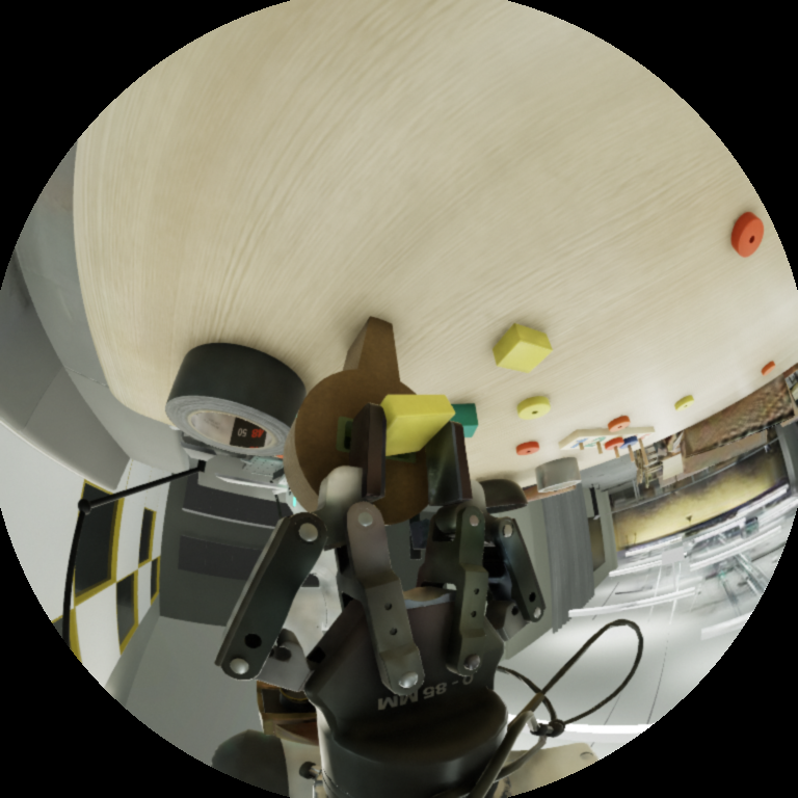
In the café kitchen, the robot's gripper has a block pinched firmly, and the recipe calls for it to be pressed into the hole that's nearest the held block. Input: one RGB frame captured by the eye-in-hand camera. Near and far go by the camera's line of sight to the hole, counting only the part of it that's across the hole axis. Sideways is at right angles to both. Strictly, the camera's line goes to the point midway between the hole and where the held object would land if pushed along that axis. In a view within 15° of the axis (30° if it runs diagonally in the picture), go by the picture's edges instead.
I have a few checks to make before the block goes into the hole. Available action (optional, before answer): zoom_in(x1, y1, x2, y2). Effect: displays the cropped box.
zoom_in(330, 390, 460, 520)
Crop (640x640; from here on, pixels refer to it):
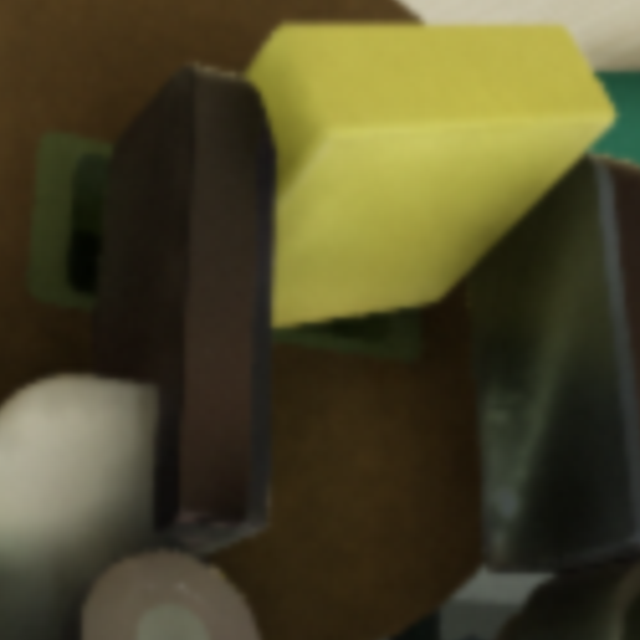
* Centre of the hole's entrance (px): [237, 251]
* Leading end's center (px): [290, 276]
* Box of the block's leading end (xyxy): [126, 214, 439, 347]
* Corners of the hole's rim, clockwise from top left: [75, 150], [386, 216], [390, 344], [66, 290]
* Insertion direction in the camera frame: [-0.49, 0.44, 0.76]
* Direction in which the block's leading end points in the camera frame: [-0.46, 0.63, 0.63]
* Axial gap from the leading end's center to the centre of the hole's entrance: 4.9 mm
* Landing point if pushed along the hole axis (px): [267, 291]

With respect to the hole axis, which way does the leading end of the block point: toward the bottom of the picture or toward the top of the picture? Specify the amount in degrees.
10.6° down

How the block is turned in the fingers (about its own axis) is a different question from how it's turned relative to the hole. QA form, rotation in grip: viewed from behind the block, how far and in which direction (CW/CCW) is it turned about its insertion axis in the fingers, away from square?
17.5° CCW

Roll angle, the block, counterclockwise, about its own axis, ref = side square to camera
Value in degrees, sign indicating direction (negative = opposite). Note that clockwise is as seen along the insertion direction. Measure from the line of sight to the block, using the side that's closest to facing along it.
-34.2

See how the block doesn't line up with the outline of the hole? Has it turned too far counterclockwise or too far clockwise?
counterclockwise

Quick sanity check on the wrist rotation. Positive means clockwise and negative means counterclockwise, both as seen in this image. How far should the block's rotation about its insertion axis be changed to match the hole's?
17.5°

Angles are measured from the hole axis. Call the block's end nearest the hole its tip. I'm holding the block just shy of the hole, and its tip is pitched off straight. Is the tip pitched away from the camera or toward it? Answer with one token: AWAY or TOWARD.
TOWARD
